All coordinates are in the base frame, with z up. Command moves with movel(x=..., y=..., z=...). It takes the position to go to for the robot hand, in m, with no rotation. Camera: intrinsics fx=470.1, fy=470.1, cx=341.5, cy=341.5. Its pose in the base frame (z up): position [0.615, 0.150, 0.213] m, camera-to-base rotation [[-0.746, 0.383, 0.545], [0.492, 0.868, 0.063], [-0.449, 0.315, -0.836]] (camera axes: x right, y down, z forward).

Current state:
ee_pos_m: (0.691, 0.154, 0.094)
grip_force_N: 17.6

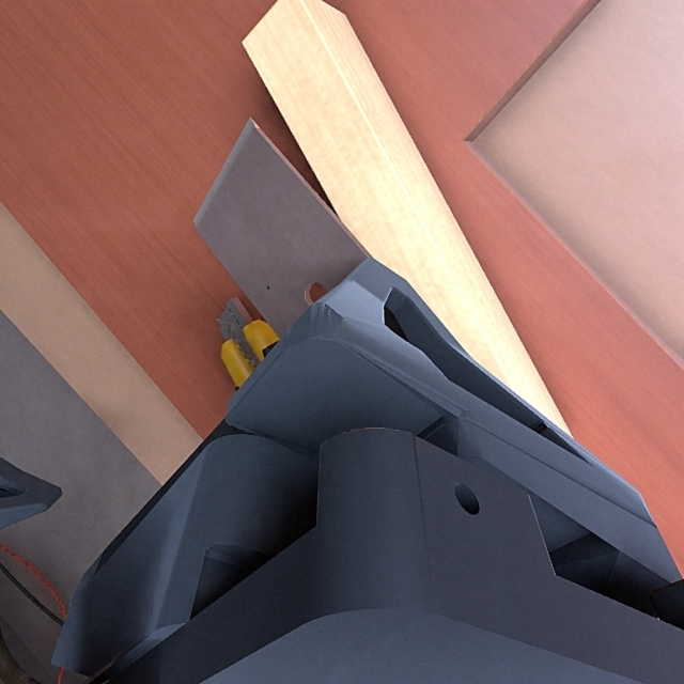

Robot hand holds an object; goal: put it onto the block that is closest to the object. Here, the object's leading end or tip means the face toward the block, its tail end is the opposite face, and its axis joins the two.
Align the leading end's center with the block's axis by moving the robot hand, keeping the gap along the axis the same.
movel(x=0.683, y=0.166, z=0.094)

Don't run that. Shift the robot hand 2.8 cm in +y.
movel(x=0.691, y=0.182, z=0.094)
